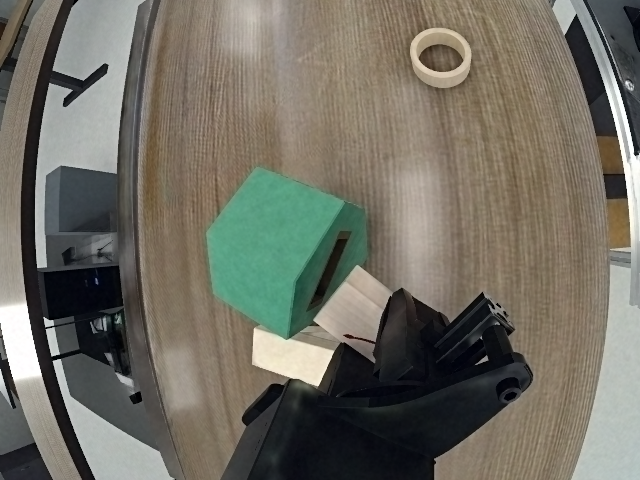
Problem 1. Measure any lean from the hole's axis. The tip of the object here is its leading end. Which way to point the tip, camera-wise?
Away from the camera.
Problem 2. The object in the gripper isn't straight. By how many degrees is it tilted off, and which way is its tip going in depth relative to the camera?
13.1°, tip toward the camera
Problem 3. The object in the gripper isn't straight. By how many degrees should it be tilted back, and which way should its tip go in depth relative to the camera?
13.1°, tip away from the camera
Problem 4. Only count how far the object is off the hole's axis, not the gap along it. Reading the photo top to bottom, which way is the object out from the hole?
Toward the bottom
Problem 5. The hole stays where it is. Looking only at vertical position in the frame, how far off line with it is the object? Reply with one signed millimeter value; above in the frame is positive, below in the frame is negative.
-7.6 mm
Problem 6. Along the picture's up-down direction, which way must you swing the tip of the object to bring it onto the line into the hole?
Downward
